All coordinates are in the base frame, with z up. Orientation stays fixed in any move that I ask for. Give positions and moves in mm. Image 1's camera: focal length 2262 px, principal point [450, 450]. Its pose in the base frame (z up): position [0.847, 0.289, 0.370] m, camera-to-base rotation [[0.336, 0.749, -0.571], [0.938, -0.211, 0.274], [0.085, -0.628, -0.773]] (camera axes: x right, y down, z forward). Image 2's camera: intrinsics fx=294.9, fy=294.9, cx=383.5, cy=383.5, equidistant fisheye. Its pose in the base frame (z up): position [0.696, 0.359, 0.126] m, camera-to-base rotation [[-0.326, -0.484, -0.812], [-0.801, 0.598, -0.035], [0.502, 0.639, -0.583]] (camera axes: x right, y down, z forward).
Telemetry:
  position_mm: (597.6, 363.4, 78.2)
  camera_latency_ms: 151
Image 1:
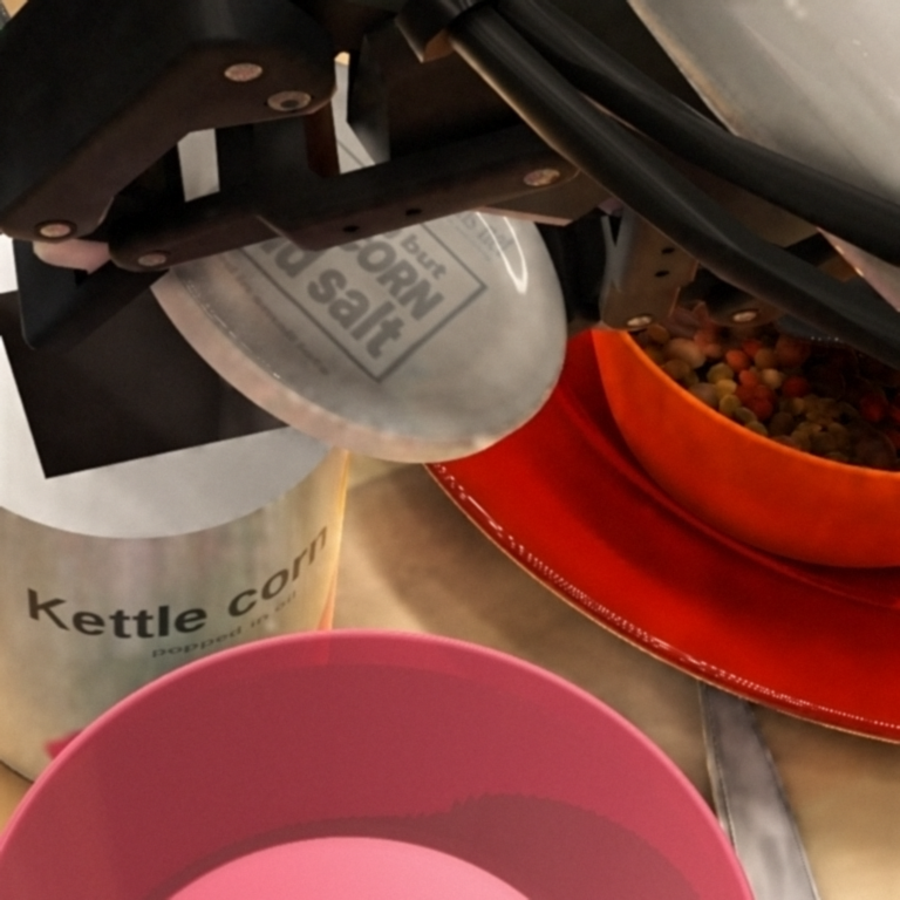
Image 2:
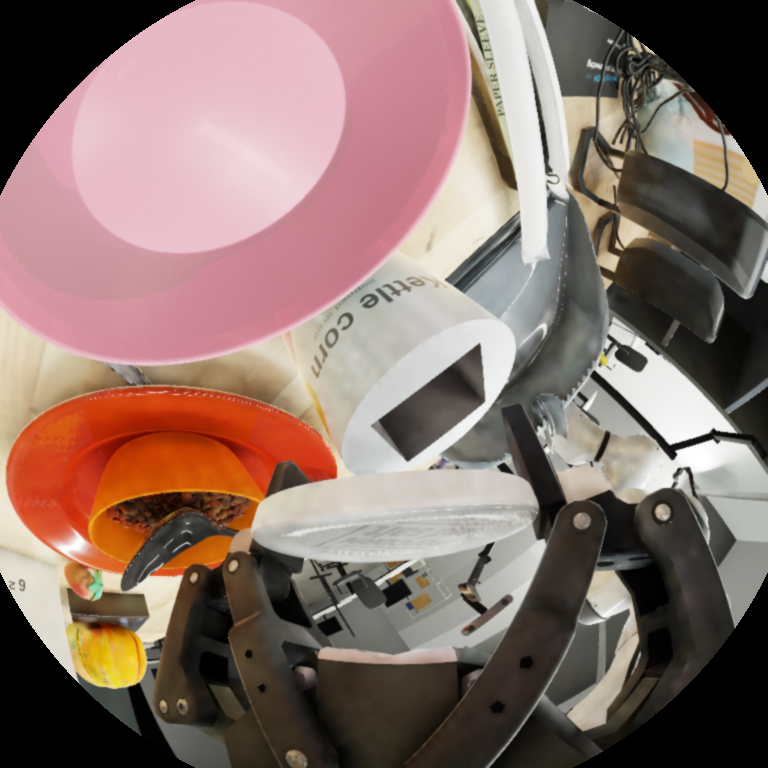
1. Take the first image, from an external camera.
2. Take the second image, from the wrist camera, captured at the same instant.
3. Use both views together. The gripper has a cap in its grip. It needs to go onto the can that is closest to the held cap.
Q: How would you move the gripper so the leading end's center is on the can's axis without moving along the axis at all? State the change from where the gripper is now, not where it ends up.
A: (-9.4, -31.4, 0.0)
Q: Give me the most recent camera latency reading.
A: 151 ms
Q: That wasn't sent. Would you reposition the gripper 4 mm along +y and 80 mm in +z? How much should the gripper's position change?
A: (0.0, 4.0, 80.0)
